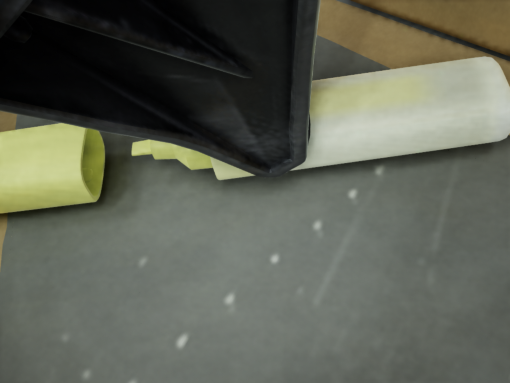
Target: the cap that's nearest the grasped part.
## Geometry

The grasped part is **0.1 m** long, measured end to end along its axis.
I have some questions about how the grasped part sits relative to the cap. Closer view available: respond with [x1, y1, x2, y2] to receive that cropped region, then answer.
[10, 90, 180, 260]
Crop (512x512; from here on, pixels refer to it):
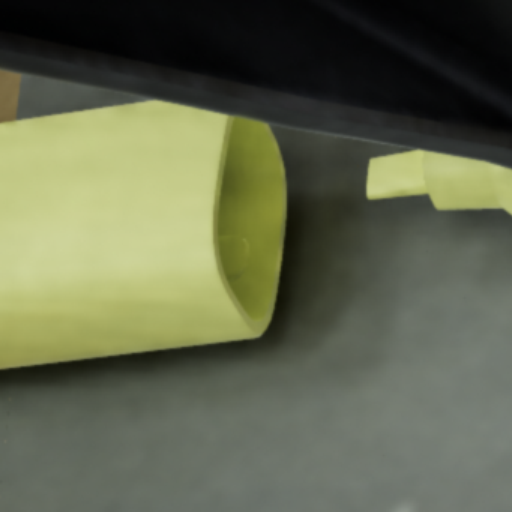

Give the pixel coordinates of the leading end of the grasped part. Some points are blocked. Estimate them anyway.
[369, 179]

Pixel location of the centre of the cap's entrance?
[252, 210]

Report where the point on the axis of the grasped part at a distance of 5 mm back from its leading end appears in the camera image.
[422, 171]

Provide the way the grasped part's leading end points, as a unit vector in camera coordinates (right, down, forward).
[-0.99, 0.13, 0.10]

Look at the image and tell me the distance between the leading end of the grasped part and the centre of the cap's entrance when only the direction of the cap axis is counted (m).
0.0118 m

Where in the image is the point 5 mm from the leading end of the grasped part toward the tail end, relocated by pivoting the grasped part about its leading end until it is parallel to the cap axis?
[422, 171]

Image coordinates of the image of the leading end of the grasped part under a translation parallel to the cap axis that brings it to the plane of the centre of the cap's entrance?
[246, 195]

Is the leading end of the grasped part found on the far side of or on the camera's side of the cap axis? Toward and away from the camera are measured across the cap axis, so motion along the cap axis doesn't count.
camera's side
